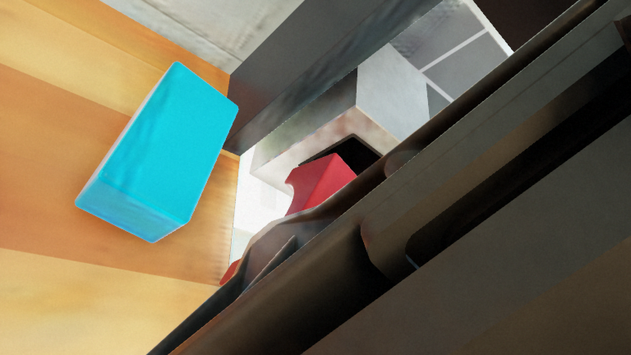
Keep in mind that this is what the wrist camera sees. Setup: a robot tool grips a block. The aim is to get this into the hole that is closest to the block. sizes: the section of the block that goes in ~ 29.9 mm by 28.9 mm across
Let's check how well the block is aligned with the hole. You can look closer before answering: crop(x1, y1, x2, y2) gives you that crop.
crop(200, 70, 450, 320)
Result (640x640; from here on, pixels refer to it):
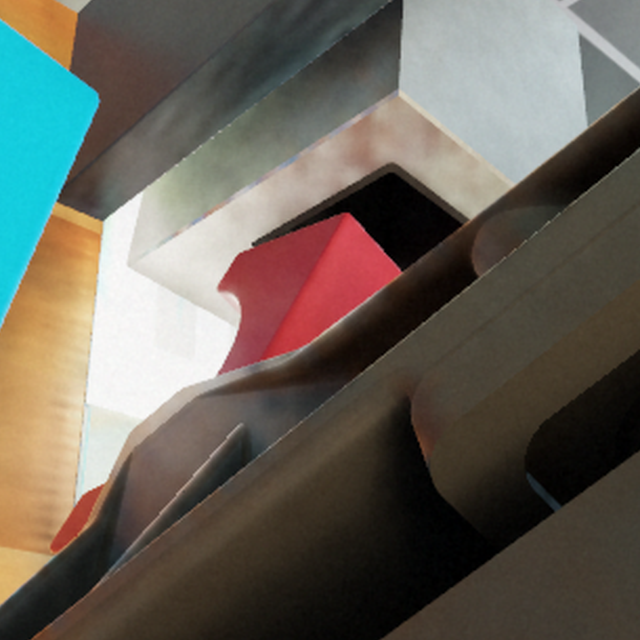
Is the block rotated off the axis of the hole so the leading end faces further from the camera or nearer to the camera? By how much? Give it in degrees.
further, 4°
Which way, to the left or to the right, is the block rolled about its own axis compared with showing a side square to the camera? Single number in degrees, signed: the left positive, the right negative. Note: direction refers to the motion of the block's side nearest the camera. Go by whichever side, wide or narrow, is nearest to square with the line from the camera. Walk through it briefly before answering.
Across its leading end, its midline runs from [289, 231] to [399, 348]
Square to the camera, that would run from [269, 250] to [424, 333]
So it's rolled about 30° to the right
Answer: -30
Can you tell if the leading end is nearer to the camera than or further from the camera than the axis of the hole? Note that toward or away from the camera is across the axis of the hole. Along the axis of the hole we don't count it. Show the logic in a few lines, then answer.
Leading end at [346, 291], hole at [387, 253]
Gap along the axis ≈ 10.0 mm
Pushed straight in, it lands at [350, 244]
Its miss has a component of 6.7 px nearer to the camera
Scale that way ≈ 3.37 px/mm
Offset = 6.7 / 3.37 = 2.0 mm
Answer: nearer
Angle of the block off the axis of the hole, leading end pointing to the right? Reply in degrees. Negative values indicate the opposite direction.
19
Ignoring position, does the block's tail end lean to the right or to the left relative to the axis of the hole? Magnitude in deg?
left, 19°
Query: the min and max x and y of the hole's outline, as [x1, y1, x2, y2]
[262, 170, 514, 321]
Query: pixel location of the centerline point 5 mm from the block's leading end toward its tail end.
[334, 313]
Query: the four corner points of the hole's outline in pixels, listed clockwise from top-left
[262, 245], [391, 170], [514, 262], [383, 321]
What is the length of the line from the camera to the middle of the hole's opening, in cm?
17.5 cm
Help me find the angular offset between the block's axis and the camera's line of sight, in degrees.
55°
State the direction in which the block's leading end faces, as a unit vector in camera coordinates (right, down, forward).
[0.41, -0.71, 0.57]
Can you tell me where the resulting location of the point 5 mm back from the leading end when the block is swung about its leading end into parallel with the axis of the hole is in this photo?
[344, 316]
